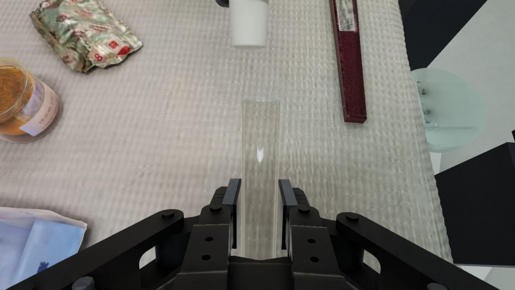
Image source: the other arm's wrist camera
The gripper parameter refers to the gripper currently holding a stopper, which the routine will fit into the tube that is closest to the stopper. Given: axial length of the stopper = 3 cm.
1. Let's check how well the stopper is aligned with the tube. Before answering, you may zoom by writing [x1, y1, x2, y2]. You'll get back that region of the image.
[170, 0, 320, 150]
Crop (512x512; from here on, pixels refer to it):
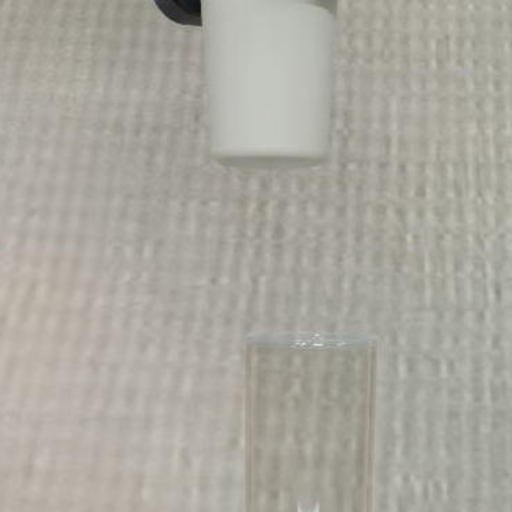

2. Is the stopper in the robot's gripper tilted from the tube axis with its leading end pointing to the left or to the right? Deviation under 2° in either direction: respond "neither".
neither

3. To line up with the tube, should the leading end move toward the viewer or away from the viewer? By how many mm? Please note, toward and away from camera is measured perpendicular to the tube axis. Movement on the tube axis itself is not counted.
Hard to tell from this view: somewhere between 2.0 mm toward and 11.0 mm away. A closer look or another angle would help.

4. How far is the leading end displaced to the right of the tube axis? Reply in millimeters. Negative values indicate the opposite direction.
-6.4
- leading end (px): (269, 164)
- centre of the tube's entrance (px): (311, 335)
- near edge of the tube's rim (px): (312, 339)
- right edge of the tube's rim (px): (371, 336)
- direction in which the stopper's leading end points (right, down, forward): [-0.01, 0.97, 0.23]
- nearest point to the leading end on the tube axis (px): (314, 167)
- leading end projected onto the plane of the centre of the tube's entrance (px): (267, 336)
